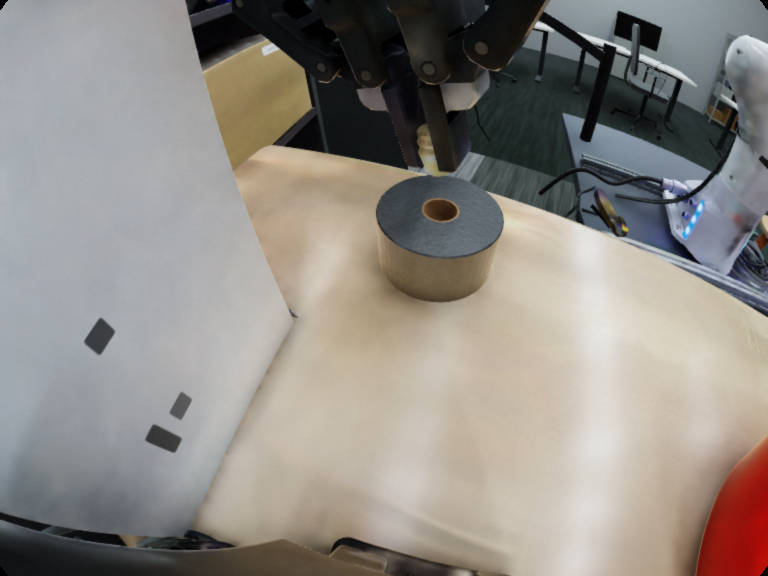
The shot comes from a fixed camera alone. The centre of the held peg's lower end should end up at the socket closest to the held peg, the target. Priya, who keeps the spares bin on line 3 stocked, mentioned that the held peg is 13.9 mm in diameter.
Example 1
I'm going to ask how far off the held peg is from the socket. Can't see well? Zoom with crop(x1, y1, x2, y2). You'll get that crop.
crop(310, 70, 490, 250)
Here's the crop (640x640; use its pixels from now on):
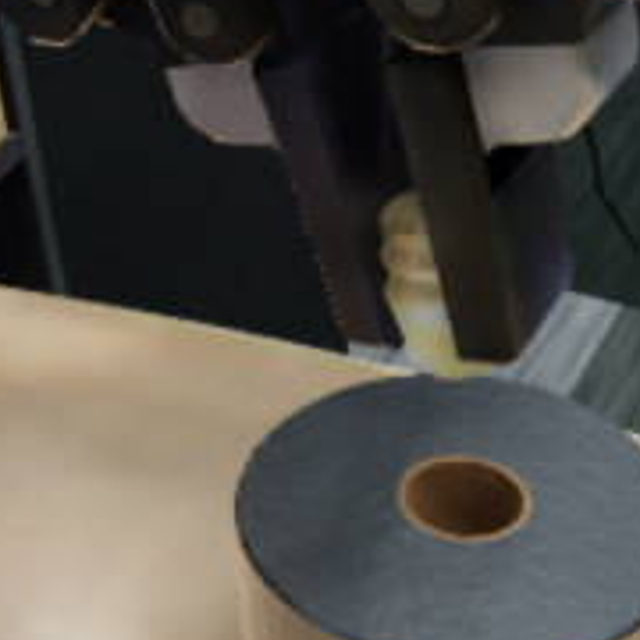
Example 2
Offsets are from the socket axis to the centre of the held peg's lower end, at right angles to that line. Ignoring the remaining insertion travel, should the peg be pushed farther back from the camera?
No.
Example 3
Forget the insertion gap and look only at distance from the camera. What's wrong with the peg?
Too far from the camera.
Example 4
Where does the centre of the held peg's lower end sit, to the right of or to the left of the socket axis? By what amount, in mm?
left, 1 mm
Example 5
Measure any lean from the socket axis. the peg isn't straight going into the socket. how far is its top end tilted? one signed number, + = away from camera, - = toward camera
-13°
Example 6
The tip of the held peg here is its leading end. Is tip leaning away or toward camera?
away
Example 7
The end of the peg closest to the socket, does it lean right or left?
It leans right.
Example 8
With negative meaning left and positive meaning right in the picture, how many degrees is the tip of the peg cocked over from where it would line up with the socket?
18°
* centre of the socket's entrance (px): [464, 496]
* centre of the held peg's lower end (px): [466, 341]
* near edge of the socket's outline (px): [461, 535]
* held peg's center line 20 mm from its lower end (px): [417, 215]
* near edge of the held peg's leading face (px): [467, 381]
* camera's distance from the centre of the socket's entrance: 14.5 cm
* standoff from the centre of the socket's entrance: 17 mm
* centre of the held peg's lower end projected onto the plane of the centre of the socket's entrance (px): [457, 451]
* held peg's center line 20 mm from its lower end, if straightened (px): [476, 192]
